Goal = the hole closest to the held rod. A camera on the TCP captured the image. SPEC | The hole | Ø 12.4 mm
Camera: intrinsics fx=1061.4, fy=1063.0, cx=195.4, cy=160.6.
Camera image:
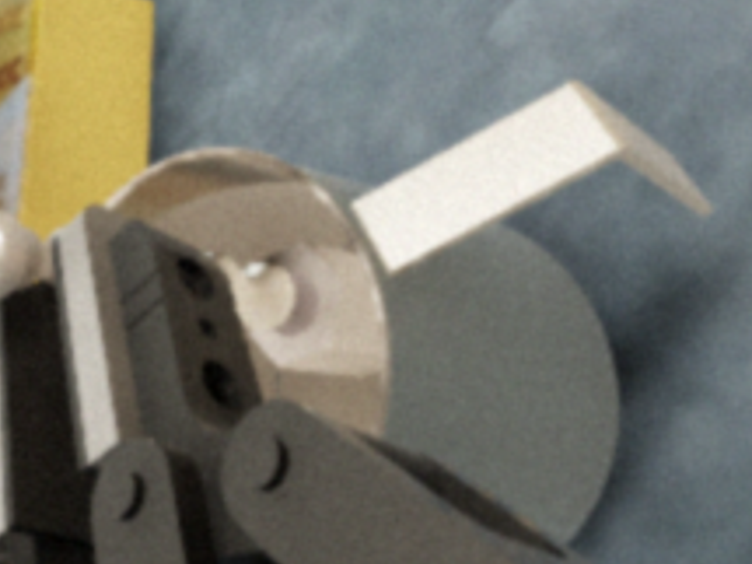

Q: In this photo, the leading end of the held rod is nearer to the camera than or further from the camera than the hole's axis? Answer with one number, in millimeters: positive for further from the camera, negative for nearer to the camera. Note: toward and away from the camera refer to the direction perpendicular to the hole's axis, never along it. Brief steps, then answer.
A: Leading end at (269, 296), hole at (290, 303)
Gap along the axis ≈ 12.9 mm
Pushed straight in, it lands at (308, 304)
Its miss has a component of 18.0 px nearer to the camera
Scale that way ≈ 4.44 px/mm
Offset = 18.0 / 4.44 = 4.1 mm
Answer: -4.1
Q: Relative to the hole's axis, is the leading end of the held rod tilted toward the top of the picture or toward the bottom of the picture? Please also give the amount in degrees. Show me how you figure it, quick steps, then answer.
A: Leading end at (269, 296)
50 mm back along its center line: (74, 267)
If it were straight, that would be at (68, 257)
The difference has a component of 8.4 px toward the bottom of the picture
At about 7.09 px/mm, that's 8.4 / 7.09 = 1.2 mm
Its rear end leans asin(1.2 / 50) = 1° that way, so its leading end points toward the top of the picture
Answer: Up, 1 deg
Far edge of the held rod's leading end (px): (243, 291)
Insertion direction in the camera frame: [0.62, 0.21, 0.75]
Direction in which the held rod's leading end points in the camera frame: [0.61, 0.18, 0.77]
